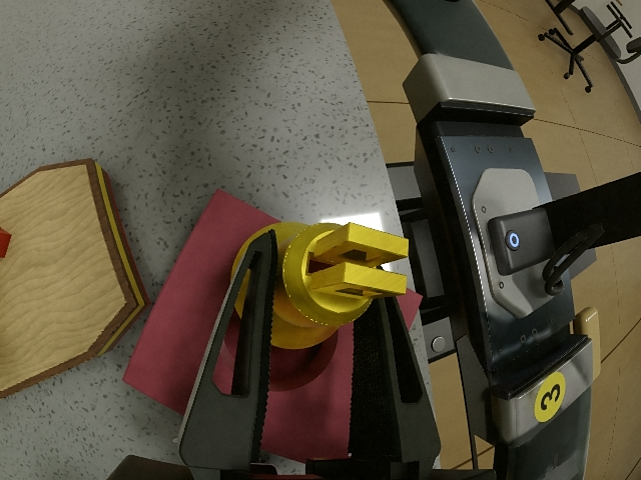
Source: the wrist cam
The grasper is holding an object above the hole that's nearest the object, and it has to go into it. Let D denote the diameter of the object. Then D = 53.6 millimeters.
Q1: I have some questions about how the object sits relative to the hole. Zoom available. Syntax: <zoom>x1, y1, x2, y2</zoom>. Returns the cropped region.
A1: <zoom>160, 100, 490, 430</zoom>
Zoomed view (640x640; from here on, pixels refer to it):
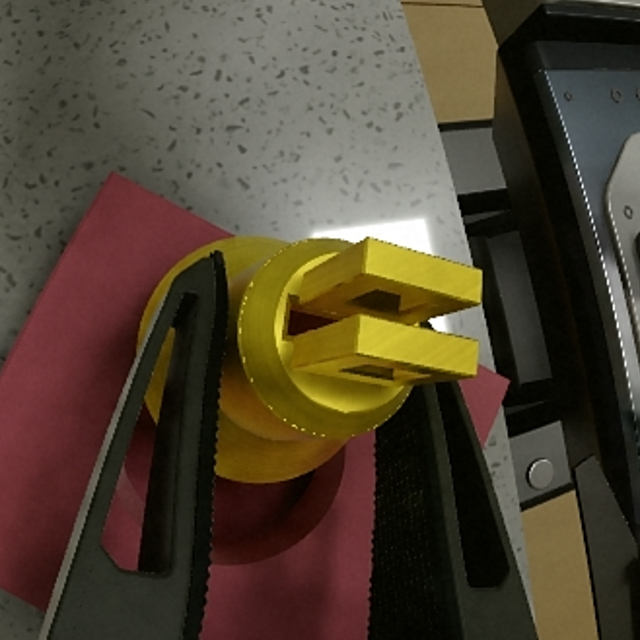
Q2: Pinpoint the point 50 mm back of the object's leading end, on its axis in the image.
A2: (382, 322)
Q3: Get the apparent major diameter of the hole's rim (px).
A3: 236 px
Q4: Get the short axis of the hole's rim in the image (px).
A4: 231 px
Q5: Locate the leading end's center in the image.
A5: (262, 357)
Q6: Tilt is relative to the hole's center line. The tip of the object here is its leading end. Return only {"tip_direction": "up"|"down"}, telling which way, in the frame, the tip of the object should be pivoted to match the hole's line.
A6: {"tip_direction": "up"}
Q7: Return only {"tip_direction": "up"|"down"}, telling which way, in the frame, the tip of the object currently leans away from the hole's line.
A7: {"tip_direction": "down"}
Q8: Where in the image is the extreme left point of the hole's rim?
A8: (108, 450)
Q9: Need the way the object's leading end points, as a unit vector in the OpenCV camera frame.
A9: [-0.40, 0.23, 0.89]
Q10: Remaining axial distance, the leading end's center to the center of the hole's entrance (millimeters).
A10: Can't tell exactly when looking along the axis: probably 2 to 17 mm. A side view would help.
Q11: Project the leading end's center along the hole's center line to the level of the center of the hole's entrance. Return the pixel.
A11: (256, 358)
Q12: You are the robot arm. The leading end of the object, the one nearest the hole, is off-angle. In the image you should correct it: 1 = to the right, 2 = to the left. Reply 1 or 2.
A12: 1
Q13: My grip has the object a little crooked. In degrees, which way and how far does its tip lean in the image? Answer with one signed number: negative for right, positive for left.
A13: 11°
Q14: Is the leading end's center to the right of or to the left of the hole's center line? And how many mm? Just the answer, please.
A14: Right, 6.3 mm
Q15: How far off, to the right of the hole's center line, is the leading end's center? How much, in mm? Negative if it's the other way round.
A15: 6.3
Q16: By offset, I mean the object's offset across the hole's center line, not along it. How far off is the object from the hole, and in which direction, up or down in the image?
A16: 21.6 mm up
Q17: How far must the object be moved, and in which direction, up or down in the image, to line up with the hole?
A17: 21.6 mm down
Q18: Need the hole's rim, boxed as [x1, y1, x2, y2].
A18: [110, 334, 344, 564]
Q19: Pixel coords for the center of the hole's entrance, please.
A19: (229, 452)
